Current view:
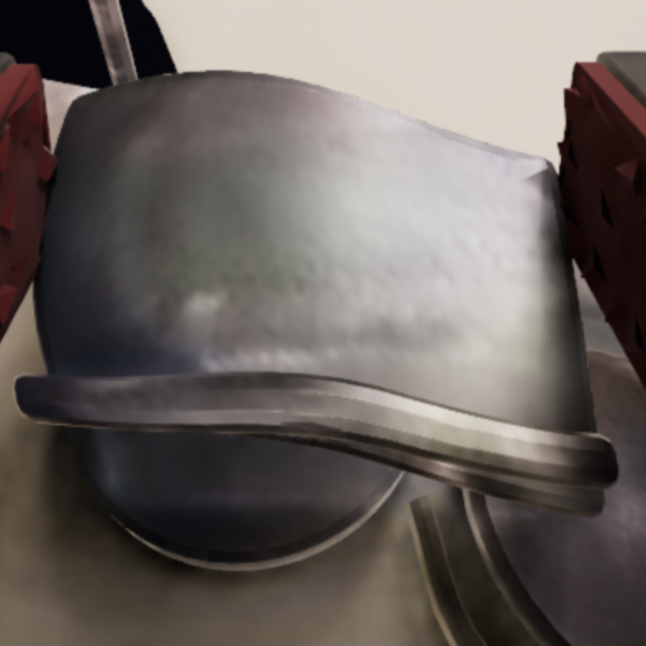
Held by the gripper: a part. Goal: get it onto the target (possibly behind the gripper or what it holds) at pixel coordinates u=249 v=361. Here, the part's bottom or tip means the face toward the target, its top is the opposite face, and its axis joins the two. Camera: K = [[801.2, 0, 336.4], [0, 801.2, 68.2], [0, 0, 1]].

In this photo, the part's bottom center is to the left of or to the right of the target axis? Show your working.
Bottom at (319,259), target at (249,361)
Gap along the axis ≈ 26.1 mm
Pushed straight on, it lands at (318,361)
Its miss has a component of 69.5 px right
Scale that way ≈ 8.82 px/mm
Offset = 69.5 / 8.82 = 7.9 mm
So: Right
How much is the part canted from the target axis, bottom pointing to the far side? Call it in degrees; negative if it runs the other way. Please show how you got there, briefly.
If it were straight, the part would be seen about 26° from end-on
It's seen about 10° from end-on
Its top leans 26 - 10 = 16° to the near side, so its bottom points to the far side
So: 16
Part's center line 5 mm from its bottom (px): (320,249)
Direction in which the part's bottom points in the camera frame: [-0.03, 0.39, 0.92]
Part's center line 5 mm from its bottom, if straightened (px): (319,233)
